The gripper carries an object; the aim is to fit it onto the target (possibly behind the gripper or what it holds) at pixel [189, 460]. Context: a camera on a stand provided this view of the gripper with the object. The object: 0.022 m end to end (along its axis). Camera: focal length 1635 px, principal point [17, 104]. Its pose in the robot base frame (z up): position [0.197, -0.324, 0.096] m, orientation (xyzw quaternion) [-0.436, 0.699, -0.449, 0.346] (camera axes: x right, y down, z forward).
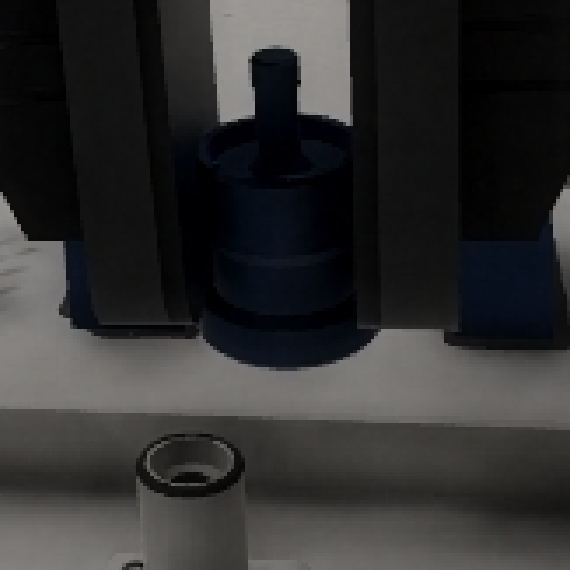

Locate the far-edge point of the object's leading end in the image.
[284, 279]
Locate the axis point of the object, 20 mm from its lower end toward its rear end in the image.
[275, 75]
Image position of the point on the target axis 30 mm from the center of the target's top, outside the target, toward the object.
[166, 99]
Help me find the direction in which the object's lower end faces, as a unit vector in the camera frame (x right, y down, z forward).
[0.11, 0.92, 0.37]
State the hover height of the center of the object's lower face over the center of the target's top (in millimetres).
11.2 mm
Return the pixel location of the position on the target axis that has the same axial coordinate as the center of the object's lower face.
[181, 332]
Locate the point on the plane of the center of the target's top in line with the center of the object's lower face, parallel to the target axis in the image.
[294, 451]
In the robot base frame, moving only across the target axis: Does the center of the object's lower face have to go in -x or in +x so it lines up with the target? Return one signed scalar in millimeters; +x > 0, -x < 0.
3.1
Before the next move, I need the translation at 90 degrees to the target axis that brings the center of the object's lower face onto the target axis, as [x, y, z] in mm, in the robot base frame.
[3.1, 7.5, 0.0]
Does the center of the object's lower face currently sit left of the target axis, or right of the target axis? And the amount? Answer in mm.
Right, 8.1 mm
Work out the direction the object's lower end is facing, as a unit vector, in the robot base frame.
[0.01, -0.03, -1.00]
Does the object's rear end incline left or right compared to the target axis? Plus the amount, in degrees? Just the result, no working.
Left, 1°
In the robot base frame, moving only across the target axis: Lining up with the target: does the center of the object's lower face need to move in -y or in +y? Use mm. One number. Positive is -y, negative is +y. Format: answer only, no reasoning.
-7.5
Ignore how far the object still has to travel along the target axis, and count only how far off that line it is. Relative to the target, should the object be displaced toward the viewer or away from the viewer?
Toward the viewer
